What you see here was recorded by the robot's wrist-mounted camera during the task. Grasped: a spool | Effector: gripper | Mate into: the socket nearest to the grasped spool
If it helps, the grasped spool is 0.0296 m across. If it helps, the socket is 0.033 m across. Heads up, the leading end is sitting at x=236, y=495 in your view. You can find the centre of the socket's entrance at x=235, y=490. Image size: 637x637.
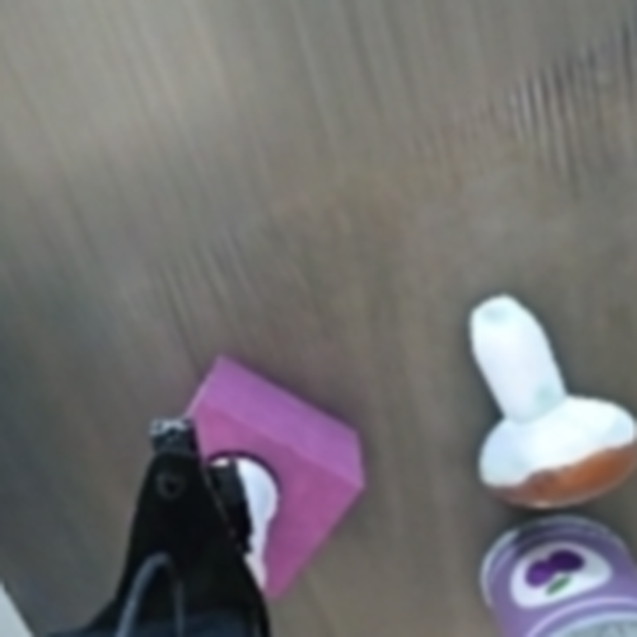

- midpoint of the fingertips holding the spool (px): x=214, y=527
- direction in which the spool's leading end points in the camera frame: [0.11, -0.32, 0.94]
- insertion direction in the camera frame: [0.11, -0.38, 0.92]
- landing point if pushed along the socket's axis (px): x=237, y=491
